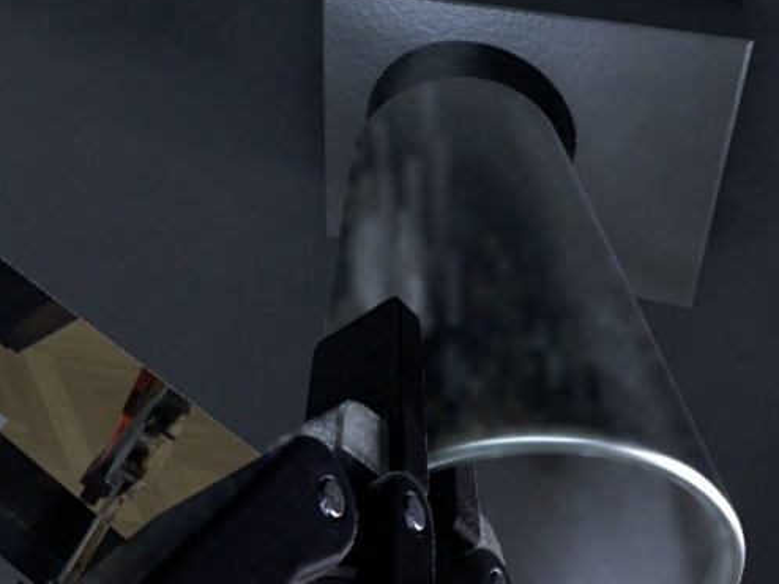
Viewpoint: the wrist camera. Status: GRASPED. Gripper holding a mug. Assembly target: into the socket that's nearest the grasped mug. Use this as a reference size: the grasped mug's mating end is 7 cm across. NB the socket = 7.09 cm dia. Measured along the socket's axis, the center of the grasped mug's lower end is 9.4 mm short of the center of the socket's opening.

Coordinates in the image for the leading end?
[455, 164]
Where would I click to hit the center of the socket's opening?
[468, 134]
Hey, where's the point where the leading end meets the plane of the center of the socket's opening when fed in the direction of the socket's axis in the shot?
[460, 147]
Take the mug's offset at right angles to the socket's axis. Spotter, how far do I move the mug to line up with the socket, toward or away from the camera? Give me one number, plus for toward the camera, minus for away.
+5.7 mm
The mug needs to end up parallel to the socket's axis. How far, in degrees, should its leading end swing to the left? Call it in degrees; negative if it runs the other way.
-16
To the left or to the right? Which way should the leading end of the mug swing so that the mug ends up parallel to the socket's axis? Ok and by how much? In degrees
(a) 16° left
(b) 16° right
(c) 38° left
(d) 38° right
b
